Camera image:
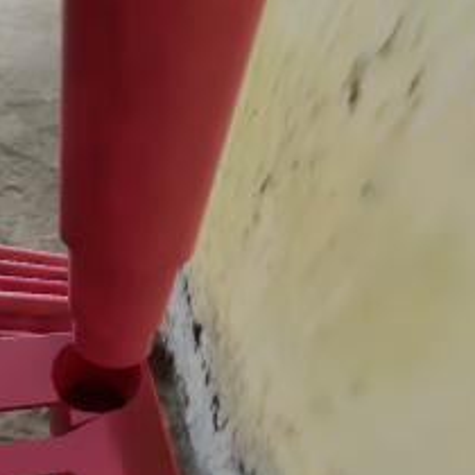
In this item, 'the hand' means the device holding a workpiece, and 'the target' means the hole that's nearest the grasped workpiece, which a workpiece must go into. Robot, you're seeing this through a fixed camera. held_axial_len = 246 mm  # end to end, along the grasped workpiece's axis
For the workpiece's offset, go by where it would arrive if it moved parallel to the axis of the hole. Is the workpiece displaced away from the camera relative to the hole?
Yes
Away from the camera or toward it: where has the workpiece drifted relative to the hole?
Away from it
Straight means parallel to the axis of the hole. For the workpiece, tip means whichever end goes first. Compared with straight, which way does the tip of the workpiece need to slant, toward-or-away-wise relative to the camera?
Away from the camera
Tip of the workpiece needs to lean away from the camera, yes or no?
Yes
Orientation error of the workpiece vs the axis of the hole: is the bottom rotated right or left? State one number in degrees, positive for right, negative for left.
0
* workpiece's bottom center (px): (112, 340)
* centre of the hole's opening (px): (97, 372)
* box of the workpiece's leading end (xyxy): [72, 317, 150, 368]
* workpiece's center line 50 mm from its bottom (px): (154, 53)
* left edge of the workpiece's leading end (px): (72, 335)
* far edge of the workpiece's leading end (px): (114, 317)
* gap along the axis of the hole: 7 mm
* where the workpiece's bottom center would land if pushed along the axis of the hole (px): (109, 358)
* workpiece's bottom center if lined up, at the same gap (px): (99, 355)
